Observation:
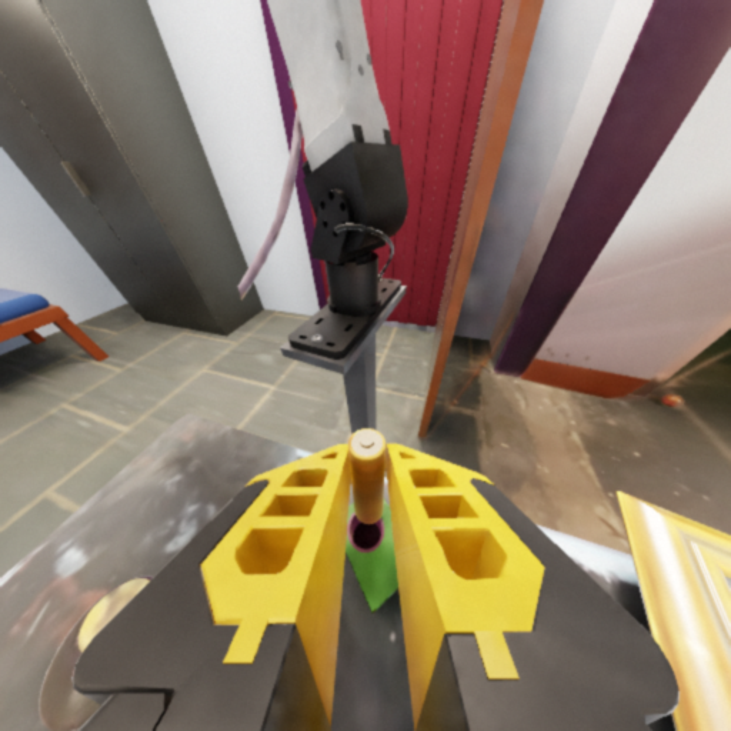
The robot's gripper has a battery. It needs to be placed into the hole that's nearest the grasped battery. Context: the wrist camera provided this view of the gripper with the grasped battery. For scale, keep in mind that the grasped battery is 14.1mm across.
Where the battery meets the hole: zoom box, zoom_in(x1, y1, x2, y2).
zoom_in(280, 420, 440, 580)
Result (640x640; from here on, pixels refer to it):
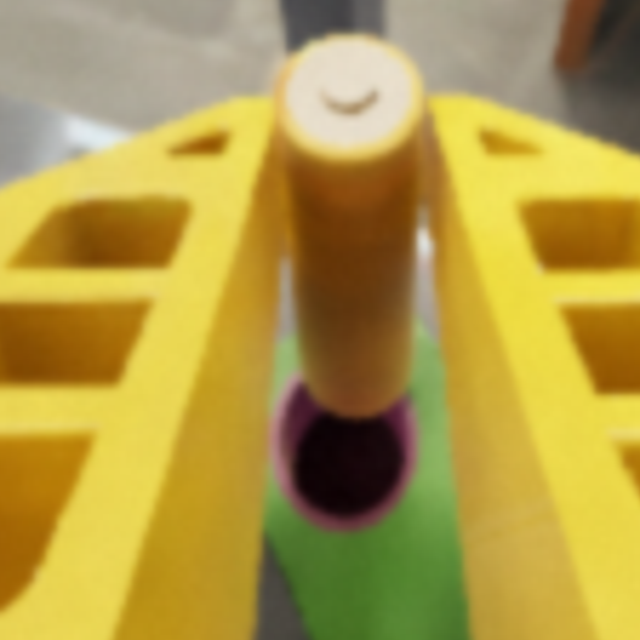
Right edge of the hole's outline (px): [409, 433]
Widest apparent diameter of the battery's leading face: 125 px
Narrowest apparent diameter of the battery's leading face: 115 px
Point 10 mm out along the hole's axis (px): [341, 412]
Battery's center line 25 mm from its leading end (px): [352, 238]
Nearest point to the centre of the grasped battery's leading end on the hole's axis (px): [343, 430]
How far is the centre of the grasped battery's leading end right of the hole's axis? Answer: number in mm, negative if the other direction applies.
1.6
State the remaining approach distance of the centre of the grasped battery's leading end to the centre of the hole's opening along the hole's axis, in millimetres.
Hard to tell from nearly end-on: roughly 0 to 6 mm. A look from the side would settle it.
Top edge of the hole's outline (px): [344, 359]
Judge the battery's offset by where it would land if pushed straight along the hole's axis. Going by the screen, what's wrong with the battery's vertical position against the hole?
It's high
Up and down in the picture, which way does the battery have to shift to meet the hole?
Down
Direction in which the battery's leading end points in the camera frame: [0.02, 0.85, 0.53]
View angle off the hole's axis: 12°
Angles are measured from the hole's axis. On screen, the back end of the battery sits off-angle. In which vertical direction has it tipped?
Up
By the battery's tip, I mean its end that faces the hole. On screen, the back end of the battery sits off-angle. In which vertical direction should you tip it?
Down
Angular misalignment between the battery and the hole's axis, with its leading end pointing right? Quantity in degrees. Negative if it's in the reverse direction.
-1
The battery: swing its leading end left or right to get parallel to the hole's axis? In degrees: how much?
1° right
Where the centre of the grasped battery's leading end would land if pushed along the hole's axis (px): [356, 360]
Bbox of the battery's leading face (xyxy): [299, 296, 413, 420]
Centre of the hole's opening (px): [344, 434]
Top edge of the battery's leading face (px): [355, 295]
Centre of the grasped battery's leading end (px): [356, 355]
